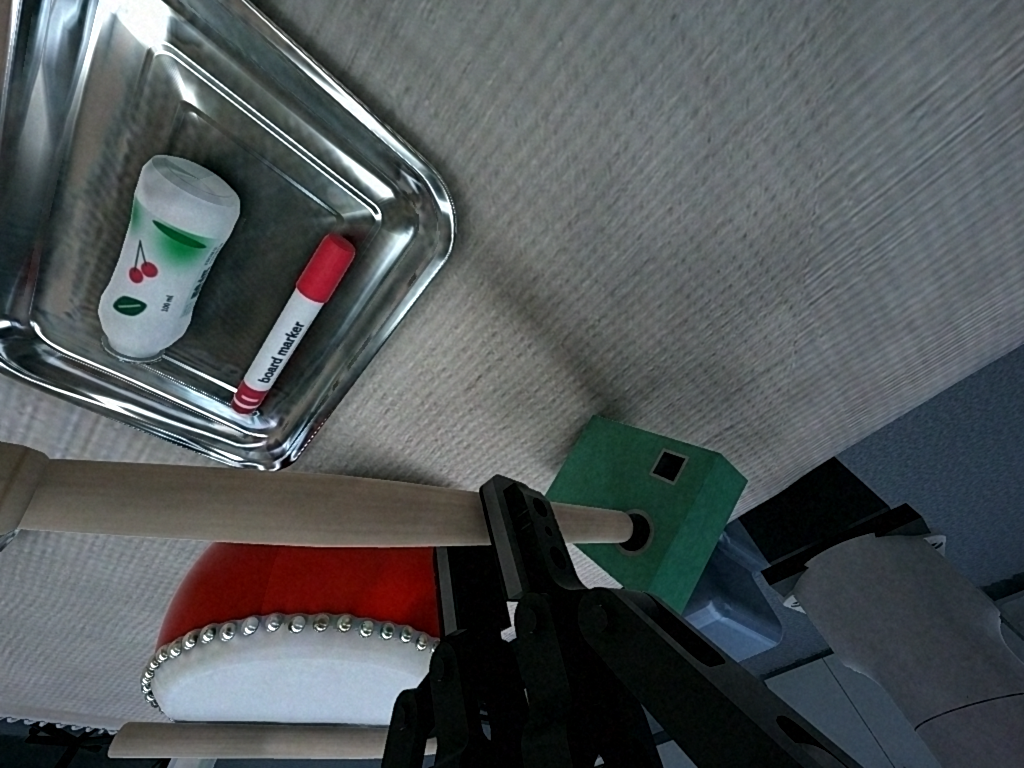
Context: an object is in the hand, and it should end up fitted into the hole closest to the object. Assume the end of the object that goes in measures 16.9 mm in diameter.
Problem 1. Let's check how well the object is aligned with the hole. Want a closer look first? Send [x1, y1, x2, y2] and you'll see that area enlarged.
[530, 440, 680, 590]
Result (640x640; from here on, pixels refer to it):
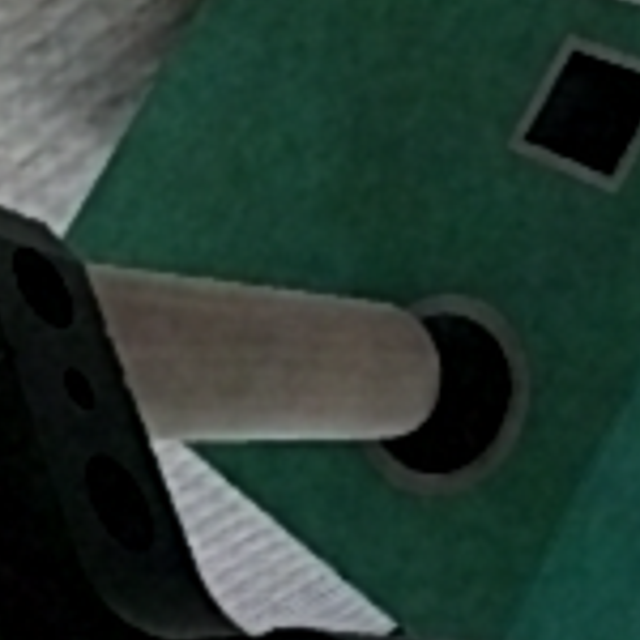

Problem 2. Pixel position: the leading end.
(385,368)

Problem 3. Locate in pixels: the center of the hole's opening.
(438,391)

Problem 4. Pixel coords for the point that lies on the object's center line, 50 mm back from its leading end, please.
(206,359)

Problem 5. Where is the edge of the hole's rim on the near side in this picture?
(499,430)

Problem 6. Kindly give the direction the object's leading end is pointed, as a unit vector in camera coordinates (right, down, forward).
[0.61, 0.30, 0.73]

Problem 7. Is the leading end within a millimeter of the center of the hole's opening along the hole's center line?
No

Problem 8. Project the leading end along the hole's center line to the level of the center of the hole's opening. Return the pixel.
(416,389)

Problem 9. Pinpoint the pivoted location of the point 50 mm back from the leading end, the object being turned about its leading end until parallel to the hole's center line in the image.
(143,212)

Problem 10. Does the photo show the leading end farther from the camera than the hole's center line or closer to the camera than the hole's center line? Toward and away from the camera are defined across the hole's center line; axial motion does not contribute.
Farther

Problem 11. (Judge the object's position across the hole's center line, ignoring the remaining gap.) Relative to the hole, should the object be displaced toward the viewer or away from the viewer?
Toward the viewer

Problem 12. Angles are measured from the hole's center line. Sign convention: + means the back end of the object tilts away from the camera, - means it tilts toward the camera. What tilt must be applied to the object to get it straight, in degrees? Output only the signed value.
+20

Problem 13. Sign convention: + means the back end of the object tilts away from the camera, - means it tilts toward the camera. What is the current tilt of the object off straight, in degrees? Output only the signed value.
-20
